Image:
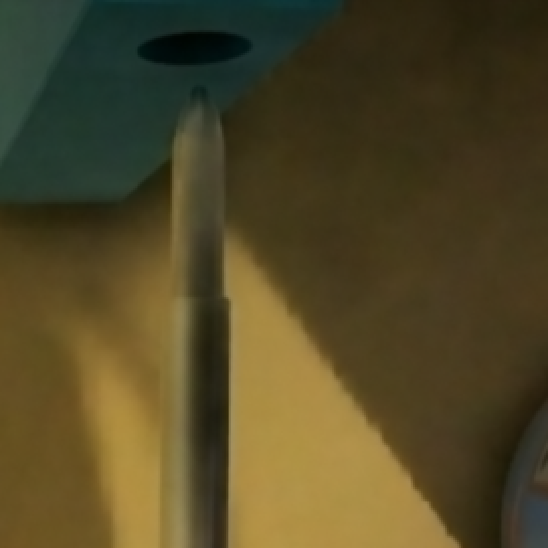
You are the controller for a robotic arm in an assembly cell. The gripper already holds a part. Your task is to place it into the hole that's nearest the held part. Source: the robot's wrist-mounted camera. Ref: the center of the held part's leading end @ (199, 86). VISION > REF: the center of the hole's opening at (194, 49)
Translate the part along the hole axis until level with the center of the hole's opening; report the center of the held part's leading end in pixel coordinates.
(197, 61)
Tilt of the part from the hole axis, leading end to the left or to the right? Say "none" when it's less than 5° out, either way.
none
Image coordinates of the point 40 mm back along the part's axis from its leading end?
(194, 464)
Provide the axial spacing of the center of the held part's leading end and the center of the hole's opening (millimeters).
2.7 mm
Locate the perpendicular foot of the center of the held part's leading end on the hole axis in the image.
(196, 75)
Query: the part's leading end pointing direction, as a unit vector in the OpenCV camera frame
[0.01, -0.99, -0.11]
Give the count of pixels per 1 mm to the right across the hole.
9.8
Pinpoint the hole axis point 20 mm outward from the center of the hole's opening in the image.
(205, 246)
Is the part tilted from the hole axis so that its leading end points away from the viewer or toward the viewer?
Toward
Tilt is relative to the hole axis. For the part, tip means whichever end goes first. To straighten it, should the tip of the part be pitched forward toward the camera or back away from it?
The tip should be pitched back away from the camera.
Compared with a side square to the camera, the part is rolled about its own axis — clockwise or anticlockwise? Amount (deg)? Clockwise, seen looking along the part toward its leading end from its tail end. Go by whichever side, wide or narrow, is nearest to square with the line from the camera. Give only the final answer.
Clockwise, 16°
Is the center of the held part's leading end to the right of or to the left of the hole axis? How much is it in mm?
Right, 0.2 mm
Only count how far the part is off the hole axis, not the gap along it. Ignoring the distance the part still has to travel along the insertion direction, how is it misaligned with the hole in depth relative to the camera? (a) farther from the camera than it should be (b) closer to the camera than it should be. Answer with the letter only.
a
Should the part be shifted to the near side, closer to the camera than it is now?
Yes
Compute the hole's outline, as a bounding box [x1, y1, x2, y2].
[136, 31, 252, 65]
